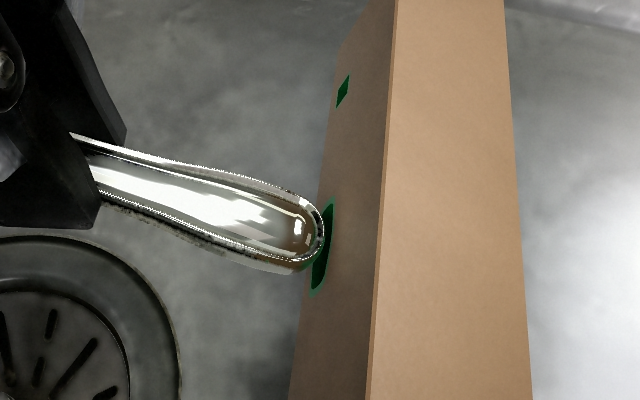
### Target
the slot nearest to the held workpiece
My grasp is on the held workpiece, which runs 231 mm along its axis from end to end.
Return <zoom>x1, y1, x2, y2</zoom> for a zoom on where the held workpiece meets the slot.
<zoom>50, 20, 430, 400</zoom>
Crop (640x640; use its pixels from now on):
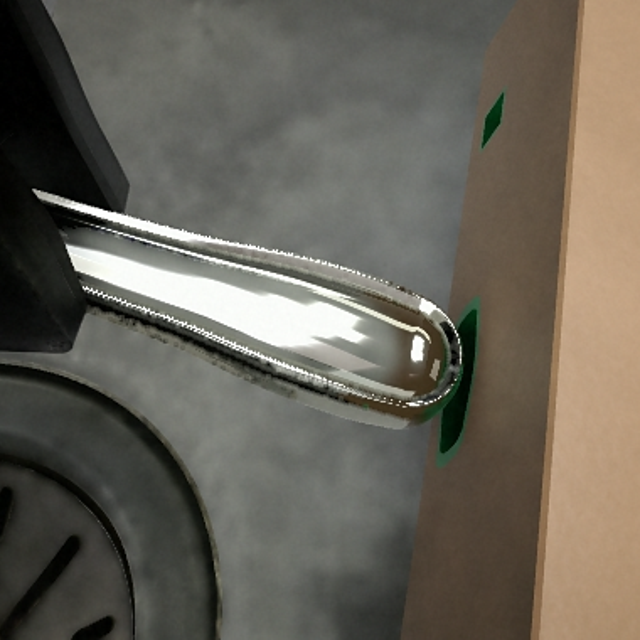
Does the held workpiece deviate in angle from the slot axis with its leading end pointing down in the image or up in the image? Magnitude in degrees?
down, 1°
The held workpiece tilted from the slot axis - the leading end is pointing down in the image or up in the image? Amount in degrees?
down, 1°
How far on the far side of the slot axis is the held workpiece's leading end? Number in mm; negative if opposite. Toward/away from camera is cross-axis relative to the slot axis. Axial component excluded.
-1
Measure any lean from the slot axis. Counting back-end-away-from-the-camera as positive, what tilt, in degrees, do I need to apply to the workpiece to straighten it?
3 degrees
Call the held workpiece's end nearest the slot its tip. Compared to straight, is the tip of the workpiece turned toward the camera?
No
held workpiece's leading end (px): (456, 376)
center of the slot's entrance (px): (458, 379)
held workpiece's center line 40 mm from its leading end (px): (178, 285)
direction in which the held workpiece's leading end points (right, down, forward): [0.89, 0.32, 0.32]
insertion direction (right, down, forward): [0.91, 0.31, 0.27]
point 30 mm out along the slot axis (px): (253, 315)
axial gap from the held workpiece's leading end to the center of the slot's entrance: 1 mm
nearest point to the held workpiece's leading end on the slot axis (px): (455, 378)
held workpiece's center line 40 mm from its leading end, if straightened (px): (176, 288)
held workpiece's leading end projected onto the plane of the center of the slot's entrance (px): (460, 377)
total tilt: 3°
